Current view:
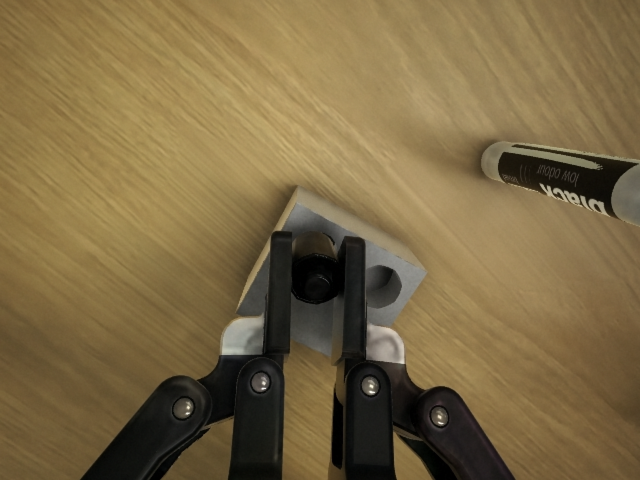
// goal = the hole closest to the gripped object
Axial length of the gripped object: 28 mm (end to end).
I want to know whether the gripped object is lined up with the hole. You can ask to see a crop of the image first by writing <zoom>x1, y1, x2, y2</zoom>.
<zoom>250, 190, 390, 330</zoom>
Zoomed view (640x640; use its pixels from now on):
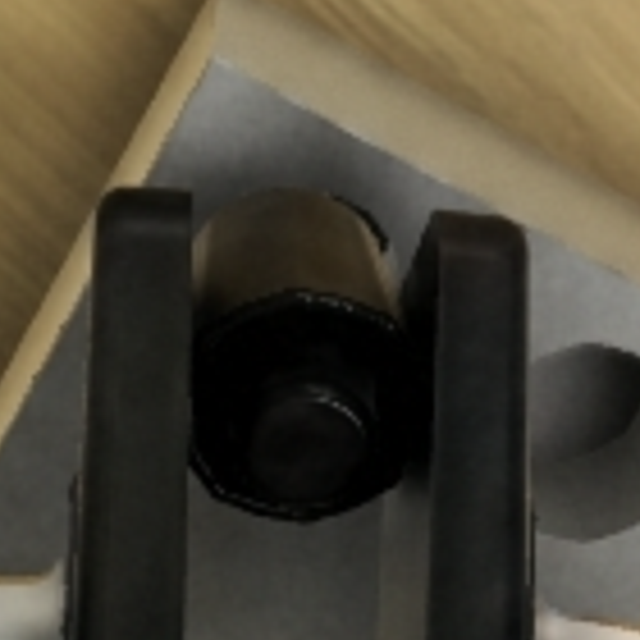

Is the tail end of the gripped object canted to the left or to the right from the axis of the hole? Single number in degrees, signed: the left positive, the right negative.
-2

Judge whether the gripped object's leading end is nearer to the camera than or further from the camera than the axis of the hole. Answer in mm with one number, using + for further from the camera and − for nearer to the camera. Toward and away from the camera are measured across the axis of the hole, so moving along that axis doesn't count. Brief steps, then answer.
Leading end at (284, 278), hole at (292, 293)
Gap along the axis ≈ 7.3 mm
Pushed straight in, it lands at (283, 249)
Its miss has a component of 44.3 px nearer to the camera
Scale that way ≈ 11.07 px/mm
Offset = 44.3 / 11.07 = 4.0 mm
Answer: -4.0

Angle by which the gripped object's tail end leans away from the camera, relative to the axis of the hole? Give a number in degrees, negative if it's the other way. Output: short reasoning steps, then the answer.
If it were straight, the gripped object would be seen about 19° from end-on
It's seen about 25° from end-on
Its tail end leans 25 - 19 = 6° further from the camera, so its leading end points nearer to the camera
Answer: 6

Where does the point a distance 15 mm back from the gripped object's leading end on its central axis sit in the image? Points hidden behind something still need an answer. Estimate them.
(294, 362)

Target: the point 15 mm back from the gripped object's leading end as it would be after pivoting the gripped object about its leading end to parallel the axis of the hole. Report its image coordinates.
(287, 345)
